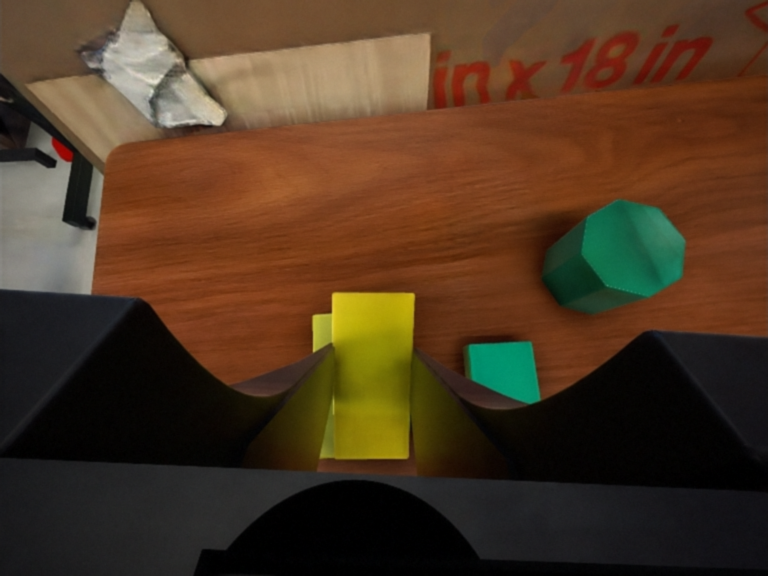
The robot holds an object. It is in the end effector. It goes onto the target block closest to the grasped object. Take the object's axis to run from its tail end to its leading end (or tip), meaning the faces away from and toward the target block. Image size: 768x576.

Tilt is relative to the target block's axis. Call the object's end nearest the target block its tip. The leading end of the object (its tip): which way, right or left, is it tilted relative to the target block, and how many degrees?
Left, 4°

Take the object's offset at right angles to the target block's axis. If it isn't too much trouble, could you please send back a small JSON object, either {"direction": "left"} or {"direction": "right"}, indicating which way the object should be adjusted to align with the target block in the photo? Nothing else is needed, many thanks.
{"direction": "left"}

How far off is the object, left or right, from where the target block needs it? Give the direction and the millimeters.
11.9 mm right

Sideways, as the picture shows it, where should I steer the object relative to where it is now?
Further left

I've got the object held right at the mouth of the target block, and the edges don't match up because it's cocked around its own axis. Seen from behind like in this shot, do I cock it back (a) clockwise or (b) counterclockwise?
b

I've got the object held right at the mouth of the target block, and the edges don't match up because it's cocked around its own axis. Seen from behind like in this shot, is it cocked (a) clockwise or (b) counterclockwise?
a

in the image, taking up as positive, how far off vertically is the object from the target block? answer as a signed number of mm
+1.2 mm

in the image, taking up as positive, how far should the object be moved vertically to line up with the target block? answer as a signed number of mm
-1.2 mm
